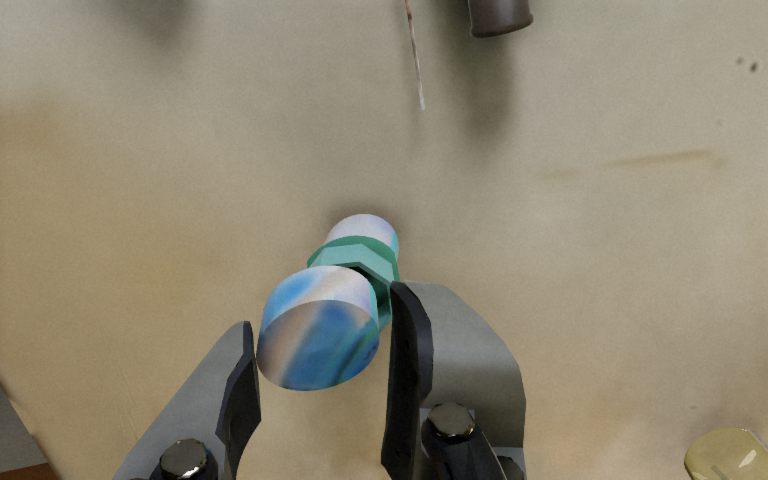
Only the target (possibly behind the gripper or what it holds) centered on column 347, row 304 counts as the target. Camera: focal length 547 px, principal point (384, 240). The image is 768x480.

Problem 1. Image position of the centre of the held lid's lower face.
(319, 311)

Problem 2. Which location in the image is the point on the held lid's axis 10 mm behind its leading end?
(320, 337)

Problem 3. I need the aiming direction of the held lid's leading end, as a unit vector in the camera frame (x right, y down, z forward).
[-0.11, -0.58, 0.81]

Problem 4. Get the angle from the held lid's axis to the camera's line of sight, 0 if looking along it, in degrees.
43

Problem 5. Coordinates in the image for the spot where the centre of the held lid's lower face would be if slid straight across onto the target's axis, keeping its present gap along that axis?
(346, 313)

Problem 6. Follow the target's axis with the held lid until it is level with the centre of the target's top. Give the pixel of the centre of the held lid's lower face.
(321, 302)

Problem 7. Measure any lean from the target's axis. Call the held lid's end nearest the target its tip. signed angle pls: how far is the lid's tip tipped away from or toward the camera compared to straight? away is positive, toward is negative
-8°

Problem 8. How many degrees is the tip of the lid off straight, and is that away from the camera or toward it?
8°, toward the camera

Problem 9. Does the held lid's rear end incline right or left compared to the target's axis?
right

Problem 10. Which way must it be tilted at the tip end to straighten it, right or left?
right

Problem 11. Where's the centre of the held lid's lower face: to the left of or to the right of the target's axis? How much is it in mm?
7.2 mm left
